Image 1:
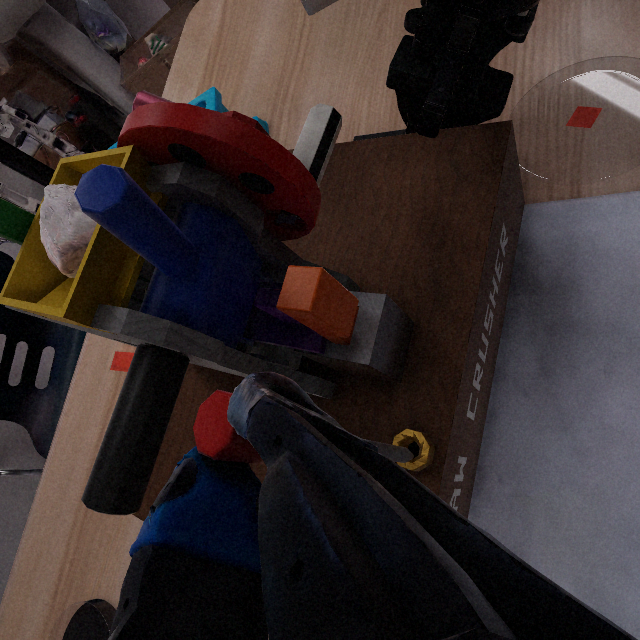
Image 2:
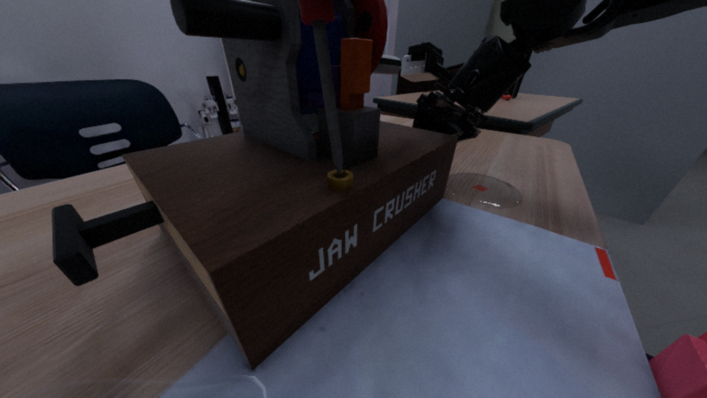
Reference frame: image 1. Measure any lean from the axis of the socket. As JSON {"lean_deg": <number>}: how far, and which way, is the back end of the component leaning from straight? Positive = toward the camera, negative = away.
{"lean_deg": -9}
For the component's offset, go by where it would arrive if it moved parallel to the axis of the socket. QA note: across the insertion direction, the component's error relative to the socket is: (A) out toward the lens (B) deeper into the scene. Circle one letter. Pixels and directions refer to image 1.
A
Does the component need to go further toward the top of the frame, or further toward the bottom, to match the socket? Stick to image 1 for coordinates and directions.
Further toward the top
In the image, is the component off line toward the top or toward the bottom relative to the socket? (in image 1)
Toward the bottom
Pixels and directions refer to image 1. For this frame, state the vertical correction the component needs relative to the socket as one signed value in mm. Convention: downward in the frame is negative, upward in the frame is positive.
+3 mm
